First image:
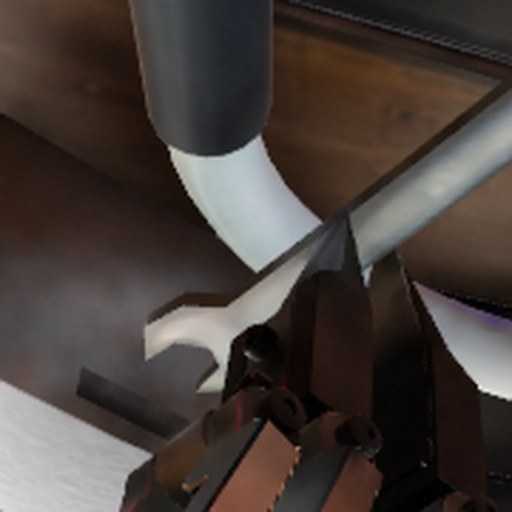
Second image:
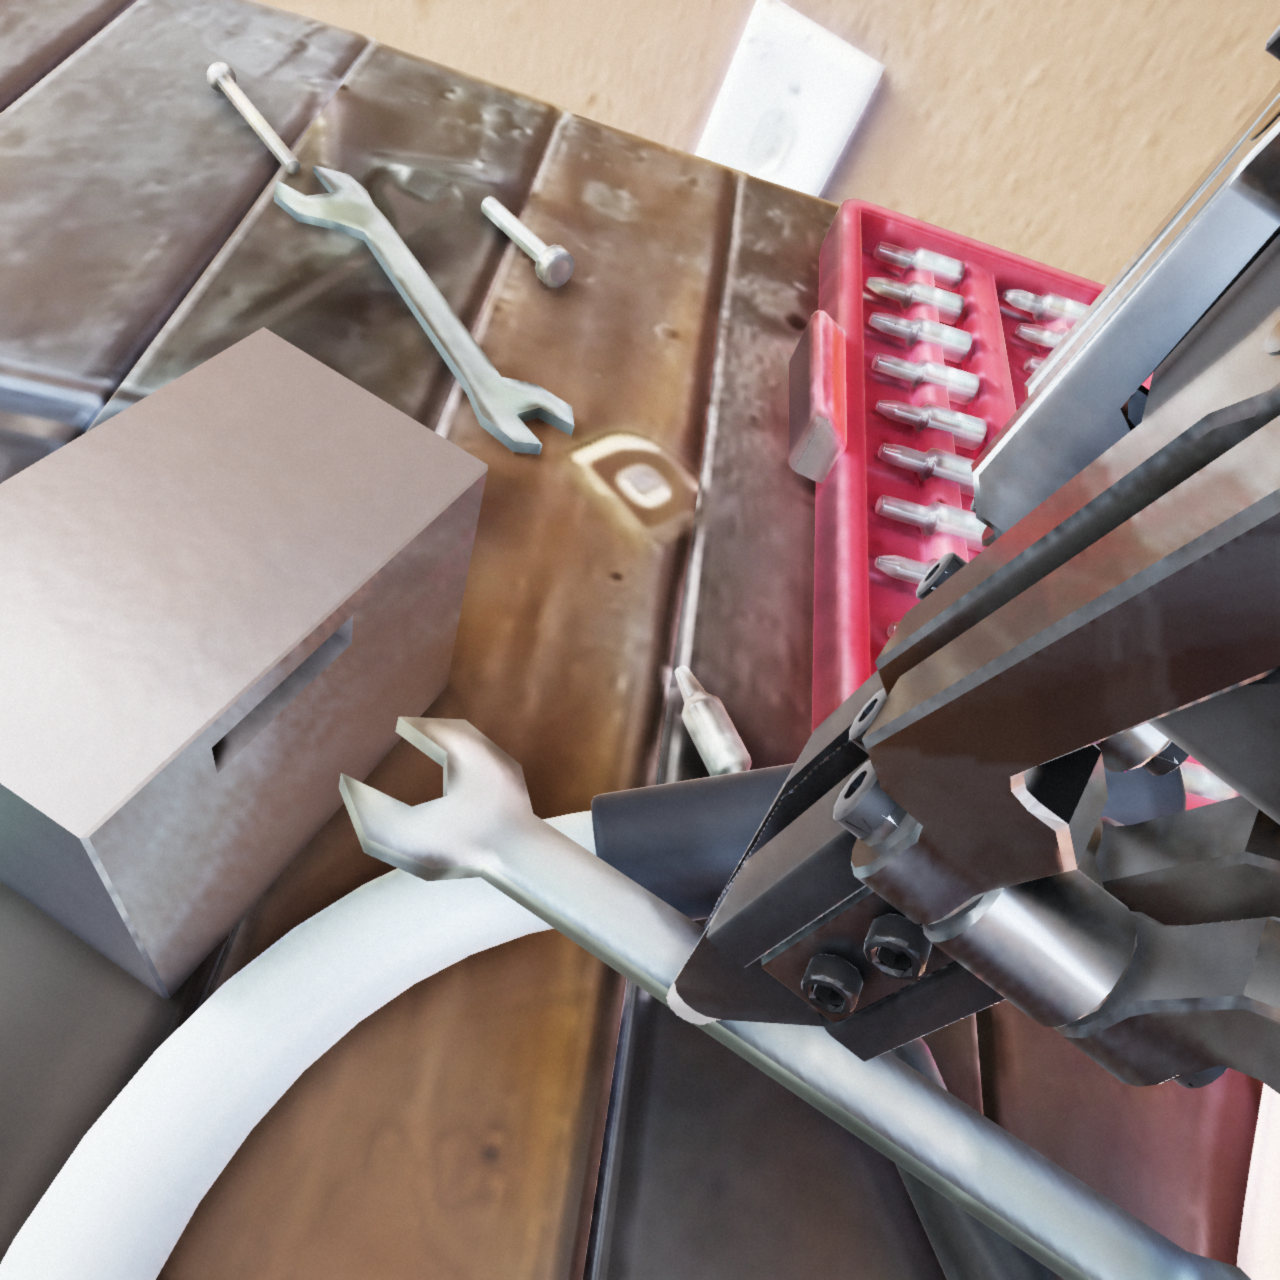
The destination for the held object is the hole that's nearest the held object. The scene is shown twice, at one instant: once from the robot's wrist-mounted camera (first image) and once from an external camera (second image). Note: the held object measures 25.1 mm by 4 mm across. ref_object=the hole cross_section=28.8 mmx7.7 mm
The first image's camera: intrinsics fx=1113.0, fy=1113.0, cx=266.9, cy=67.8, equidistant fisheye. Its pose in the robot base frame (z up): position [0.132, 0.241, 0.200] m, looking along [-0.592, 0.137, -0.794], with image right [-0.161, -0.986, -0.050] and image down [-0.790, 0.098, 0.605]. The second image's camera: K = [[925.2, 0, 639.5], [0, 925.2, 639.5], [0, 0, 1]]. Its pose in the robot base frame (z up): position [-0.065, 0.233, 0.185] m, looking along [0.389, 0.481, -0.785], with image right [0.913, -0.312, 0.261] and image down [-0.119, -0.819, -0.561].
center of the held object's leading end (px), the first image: [171, 369]
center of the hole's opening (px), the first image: [134, 408]
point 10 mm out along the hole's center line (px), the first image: [160, 389]
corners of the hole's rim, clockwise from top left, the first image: [81, 366], [189, 420], [186, 448], [75, 394]
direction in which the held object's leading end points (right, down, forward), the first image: [-0.65, 0.58, 0.50]
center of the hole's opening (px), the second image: [288, 691]
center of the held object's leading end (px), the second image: [369, 749]
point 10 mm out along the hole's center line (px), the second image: [343, 727]
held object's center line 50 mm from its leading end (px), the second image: [651, 945]
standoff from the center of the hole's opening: 14 mm
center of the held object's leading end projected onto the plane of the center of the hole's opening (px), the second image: [291, 697]
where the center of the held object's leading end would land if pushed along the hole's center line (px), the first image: [134, 397]

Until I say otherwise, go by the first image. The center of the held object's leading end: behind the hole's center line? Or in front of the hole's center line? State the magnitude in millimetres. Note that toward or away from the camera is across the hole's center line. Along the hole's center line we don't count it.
behind, 2 mm

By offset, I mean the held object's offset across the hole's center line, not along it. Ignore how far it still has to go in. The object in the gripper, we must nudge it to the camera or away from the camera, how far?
To the camera, 2 mm.

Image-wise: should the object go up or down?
Down

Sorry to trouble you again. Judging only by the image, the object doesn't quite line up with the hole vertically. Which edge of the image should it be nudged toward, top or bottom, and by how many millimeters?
Bottom, 2 mm

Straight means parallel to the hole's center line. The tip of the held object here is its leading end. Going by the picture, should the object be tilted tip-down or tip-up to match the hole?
tip-down

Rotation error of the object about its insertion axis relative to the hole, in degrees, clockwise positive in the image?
+7

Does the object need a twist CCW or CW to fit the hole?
It needs a 7° twist CCW.
